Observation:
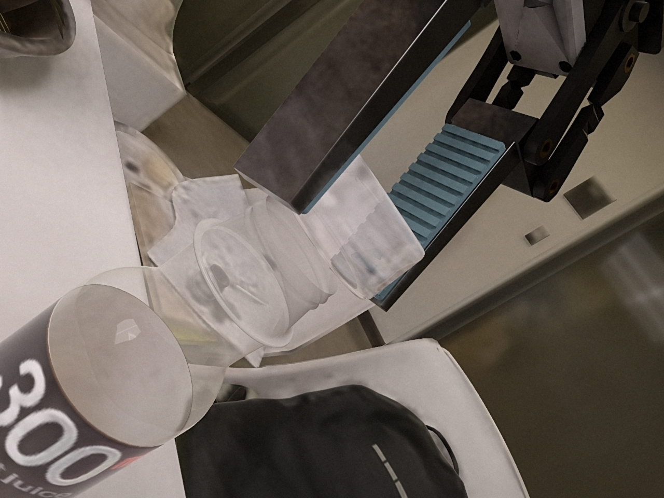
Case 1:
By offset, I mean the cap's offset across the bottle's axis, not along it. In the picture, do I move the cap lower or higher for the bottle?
Move it higher in the picture.

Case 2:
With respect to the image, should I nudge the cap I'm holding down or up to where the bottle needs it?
up

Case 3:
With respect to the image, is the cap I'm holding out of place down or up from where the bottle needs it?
down

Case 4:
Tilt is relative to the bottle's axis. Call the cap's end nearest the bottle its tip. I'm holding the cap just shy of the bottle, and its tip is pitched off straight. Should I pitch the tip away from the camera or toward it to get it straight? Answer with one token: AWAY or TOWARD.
AWAY

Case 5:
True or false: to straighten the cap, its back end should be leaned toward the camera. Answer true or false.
true

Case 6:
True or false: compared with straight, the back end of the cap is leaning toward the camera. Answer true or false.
false

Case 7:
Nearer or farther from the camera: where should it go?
farther

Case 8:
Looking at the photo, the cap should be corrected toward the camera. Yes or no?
No
